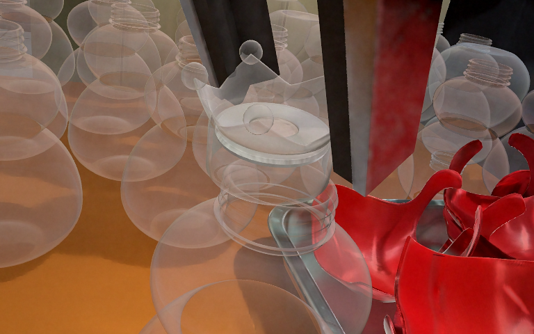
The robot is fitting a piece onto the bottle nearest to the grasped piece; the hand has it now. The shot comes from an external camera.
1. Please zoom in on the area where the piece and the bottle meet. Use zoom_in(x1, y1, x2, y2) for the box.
zoom_in(130, 0, 420, 290)
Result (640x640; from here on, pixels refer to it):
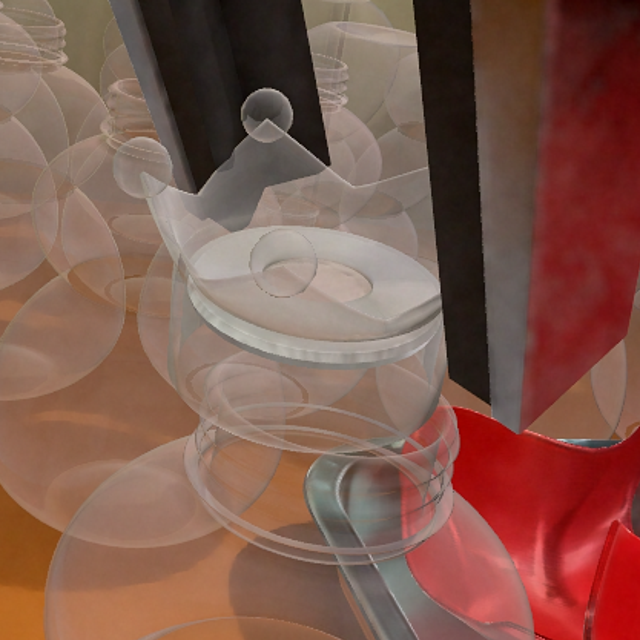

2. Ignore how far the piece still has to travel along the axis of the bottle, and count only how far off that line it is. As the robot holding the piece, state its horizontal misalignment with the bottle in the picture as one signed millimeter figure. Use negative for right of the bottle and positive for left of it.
+4.6 mm

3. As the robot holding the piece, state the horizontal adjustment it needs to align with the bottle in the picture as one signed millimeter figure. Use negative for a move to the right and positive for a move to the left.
-4.6 mm

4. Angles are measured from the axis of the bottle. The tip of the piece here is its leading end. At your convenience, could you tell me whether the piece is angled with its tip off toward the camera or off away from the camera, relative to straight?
Away

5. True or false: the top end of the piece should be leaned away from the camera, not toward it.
True
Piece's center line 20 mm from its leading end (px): (322, 243)

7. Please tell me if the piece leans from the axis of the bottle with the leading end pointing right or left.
Right

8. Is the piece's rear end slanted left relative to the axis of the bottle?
Yes
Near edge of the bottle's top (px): (322, 457)

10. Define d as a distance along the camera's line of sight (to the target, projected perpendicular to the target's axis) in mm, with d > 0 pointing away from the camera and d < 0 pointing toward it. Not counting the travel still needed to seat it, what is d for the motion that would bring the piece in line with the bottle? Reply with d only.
1.2

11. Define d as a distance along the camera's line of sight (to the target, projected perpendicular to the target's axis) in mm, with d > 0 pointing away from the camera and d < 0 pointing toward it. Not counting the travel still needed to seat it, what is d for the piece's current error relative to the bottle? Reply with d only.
-1.2
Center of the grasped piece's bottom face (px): (304, 370)
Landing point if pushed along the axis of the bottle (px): (300, 392)
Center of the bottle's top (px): (332, 395)
